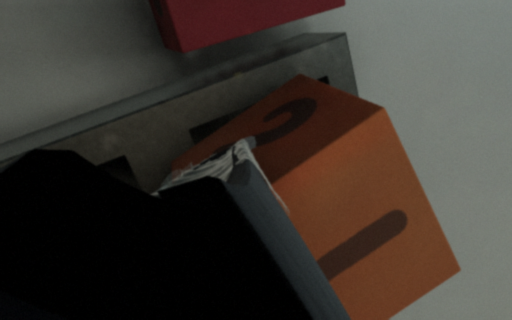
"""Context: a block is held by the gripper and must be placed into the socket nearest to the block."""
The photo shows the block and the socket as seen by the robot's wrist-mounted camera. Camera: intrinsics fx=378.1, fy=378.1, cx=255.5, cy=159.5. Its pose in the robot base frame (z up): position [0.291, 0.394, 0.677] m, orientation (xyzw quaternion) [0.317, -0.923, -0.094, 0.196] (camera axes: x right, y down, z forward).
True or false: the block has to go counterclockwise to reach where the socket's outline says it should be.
False.
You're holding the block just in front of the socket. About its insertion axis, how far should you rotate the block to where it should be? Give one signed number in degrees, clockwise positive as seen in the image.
+15°
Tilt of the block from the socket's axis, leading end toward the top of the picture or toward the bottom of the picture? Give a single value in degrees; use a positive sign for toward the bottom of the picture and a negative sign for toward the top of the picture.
-3
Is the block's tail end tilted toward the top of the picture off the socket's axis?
no
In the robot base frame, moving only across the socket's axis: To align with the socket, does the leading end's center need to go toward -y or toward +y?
-y
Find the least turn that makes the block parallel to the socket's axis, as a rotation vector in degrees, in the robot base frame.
[5, -2, 0]
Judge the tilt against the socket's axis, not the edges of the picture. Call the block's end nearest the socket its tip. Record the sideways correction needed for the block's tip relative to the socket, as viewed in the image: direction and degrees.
Left, 5°
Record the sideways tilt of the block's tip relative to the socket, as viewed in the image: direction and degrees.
Right, 5°
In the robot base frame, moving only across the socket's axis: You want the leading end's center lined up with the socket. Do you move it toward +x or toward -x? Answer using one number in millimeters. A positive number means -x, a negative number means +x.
3.7
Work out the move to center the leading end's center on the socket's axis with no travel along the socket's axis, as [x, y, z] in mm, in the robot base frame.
[-3.7, -2.8, 0.0]
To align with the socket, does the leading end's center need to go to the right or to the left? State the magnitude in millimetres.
4.7 mm right
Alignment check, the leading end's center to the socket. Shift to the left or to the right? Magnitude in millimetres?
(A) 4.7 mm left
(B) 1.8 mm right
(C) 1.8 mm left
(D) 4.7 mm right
D
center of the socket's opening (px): (281, 169)
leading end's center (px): (275, 175)
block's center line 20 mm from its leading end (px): (293, 202)
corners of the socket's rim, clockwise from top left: (188, 129), (327, 75), (356, 200), (238, 255)
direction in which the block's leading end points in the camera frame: [-0.22, -0.35, 0.91]
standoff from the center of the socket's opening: 6.3 mm
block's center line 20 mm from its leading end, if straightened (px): (299, 198)
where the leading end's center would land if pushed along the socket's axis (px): (269, 169)
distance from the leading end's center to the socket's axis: 4.7 mm
